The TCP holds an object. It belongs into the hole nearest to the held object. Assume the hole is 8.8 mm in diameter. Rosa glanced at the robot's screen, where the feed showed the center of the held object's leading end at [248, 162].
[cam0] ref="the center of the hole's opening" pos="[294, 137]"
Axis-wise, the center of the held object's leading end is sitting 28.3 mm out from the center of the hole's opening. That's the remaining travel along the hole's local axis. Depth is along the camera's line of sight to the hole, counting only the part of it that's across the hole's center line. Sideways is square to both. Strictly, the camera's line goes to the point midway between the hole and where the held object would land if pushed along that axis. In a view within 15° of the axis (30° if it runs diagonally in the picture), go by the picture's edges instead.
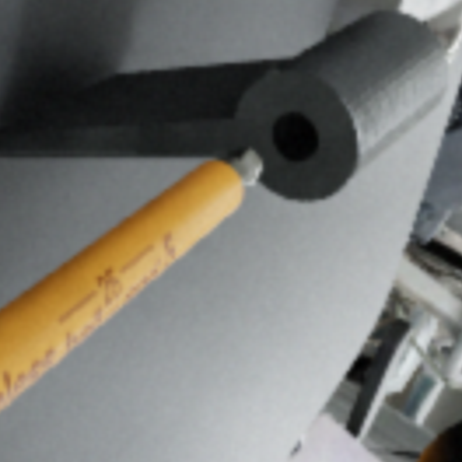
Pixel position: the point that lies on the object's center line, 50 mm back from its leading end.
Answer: [84, 291]
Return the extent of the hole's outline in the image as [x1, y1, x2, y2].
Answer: [271, 112, 318, 161]
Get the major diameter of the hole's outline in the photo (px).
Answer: 52 px
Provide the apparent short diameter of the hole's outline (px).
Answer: 44 px
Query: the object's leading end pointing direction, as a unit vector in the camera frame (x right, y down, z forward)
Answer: [0.36, -0.24, 0.90]
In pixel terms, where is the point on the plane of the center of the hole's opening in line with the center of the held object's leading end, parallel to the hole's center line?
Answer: [326, 107]
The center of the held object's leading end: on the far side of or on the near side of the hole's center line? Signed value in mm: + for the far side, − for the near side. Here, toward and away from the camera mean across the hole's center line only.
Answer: -8.4
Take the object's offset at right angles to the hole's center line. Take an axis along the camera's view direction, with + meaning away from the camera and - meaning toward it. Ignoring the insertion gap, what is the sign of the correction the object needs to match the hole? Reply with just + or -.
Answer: +
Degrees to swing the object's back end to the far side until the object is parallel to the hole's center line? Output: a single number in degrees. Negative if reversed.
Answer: 7
